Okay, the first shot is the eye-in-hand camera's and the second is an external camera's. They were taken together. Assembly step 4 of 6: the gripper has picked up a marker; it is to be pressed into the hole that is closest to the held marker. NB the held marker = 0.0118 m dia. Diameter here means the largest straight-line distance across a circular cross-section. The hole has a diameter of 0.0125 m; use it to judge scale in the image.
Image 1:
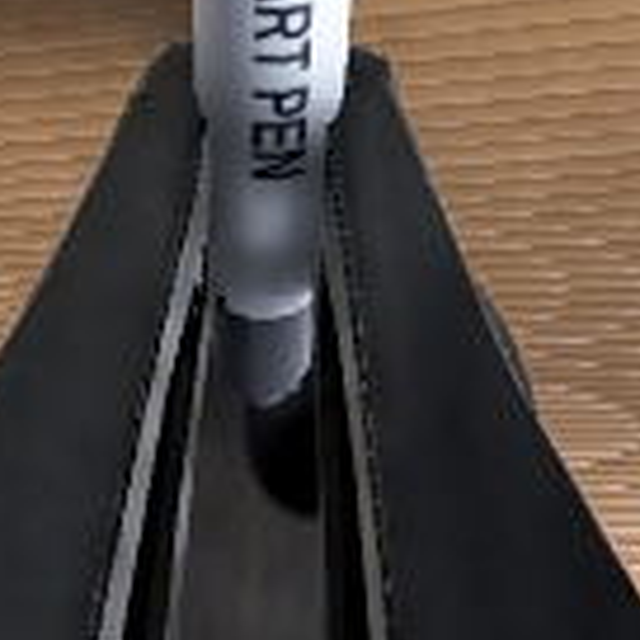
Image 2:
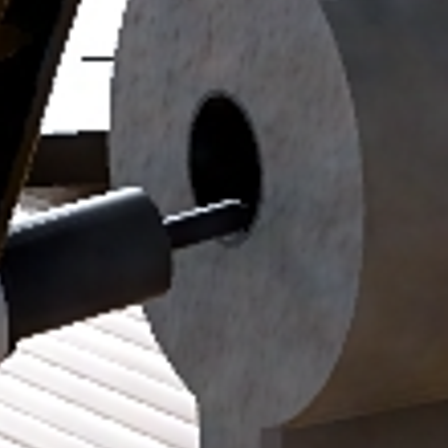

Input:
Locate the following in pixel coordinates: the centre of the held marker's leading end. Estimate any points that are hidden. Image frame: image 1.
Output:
(260, 397)
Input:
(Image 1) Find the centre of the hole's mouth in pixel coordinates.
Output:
(312, 432)
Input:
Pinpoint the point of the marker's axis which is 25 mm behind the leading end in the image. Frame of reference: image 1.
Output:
(267, 244)
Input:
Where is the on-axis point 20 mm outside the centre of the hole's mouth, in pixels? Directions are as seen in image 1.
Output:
(321, 354)
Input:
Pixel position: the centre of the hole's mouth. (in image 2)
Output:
(223, 167)
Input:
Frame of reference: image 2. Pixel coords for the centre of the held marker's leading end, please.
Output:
(247, 212)
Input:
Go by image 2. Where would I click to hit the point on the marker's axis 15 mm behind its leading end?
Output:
(85, 260)
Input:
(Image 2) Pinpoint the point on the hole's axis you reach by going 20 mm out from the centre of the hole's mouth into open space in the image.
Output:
(8, 193)
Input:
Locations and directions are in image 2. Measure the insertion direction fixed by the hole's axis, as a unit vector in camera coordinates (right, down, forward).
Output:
[0.84, -0.03, 0.54]
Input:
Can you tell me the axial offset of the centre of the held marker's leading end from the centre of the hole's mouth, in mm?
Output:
0.6
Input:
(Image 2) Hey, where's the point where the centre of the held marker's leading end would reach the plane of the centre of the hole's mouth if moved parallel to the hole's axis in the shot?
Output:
(252, 211)
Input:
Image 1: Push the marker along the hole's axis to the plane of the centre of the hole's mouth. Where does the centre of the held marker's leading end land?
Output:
(260, 398)
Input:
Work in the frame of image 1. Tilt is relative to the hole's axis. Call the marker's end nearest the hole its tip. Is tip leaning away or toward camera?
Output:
toward
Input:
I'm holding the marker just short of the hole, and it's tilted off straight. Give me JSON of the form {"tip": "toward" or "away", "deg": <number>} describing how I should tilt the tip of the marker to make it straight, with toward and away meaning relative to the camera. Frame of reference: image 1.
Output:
{"tip": "away", "deg": 8.9}
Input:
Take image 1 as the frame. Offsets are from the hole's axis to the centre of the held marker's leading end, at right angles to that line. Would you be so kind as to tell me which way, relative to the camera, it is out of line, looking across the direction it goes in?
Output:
Away from the camera
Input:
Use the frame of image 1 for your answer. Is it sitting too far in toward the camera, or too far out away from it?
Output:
Too far out away from it
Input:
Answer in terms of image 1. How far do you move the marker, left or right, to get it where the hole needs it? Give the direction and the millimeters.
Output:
5.3 mm right
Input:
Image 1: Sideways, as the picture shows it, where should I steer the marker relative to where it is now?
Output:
Further right
